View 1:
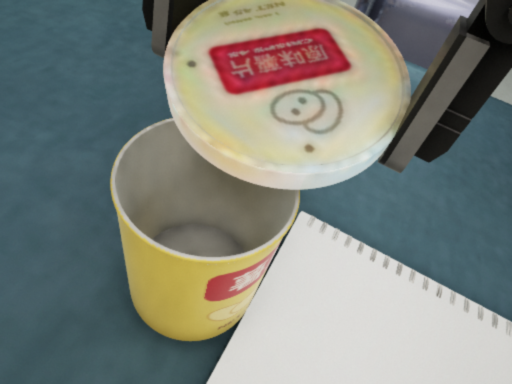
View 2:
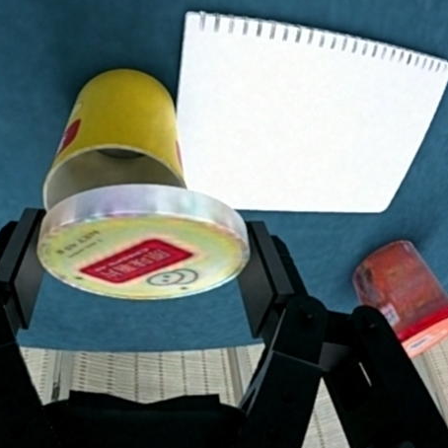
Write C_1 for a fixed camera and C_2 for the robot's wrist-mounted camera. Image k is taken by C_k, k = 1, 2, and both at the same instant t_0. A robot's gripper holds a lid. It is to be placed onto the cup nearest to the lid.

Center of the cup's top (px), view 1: (210,177)
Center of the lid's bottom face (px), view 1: (284,86)
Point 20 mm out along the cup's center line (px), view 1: (217,136)
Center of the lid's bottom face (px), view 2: (143,244)
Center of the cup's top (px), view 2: (115,206)
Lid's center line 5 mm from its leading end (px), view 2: (143,257)
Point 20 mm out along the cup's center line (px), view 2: (112,240)
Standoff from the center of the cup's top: 35.8 mm
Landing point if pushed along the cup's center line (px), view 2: (143,179)
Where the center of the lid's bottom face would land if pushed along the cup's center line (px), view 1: (260,164)
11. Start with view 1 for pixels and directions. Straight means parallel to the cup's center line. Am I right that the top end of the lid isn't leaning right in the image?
Yes
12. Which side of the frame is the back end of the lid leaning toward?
Left
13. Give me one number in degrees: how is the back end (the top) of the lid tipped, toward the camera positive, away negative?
+13°
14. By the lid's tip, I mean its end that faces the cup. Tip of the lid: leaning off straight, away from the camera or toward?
Away
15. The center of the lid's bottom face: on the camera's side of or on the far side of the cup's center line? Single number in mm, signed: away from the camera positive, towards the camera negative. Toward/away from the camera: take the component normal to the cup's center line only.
11.9
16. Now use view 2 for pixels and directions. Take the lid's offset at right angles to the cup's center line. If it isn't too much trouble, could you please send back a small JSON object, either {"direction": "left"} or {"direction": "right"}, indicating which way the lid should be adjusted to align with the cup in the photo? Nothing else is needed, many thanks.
{"direction": "left"}
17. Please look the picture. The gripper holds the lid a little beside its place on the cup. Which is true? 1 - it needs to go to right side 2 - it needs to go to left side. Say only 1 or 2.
2
